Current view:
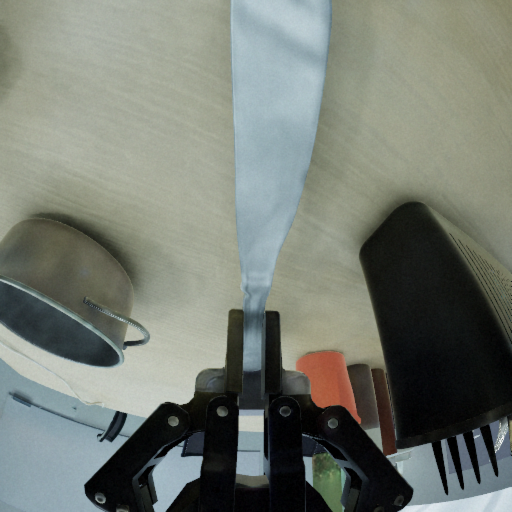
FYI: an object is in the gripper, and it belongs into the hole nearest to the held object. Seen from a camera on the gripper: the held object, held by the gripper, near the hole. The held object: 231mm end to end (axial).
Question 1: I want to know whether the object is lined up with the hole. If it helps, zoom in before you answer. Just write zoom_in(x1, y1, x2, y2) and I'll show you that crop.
zoom_in(180, 300, 280, 400)
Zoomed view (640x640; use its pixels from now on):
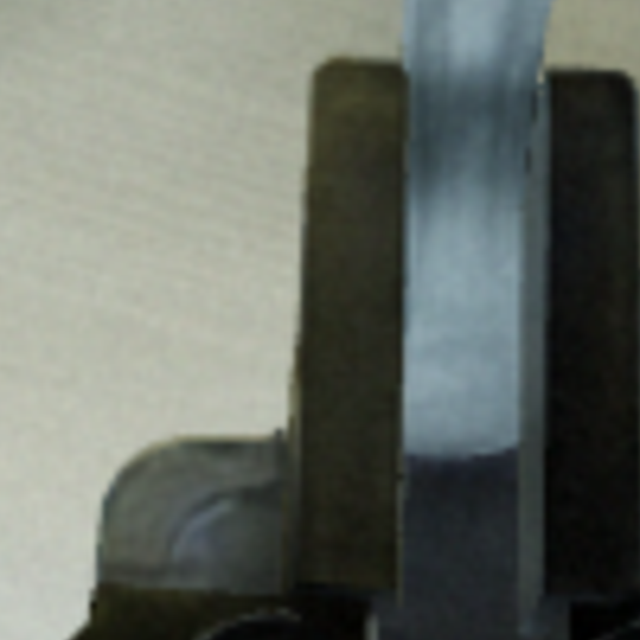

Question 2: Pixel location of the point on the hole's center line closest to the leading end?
[489, 455]

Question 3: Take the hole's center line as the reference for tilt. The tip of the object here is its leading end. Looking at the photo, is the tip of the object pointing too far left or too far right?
It's pointing too far right.

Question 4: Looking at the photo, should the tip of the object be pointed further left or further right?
It should be pointed further left.

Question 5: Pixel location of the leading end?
[444, 448]

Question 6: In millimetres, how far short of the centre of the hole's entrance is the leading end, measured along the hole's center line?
Hard to tell from this far: about 0 to 14 mm. A closer look would help.

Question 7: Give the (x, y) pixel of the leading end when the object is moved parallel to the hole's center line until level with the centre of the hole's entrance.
[442, 455]

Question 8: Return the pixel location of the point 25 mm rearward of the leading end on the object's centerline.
[450, 377]

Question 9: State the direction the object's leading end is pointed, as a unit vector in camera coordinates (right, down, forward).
[-0.05, 0.67, 0.74]
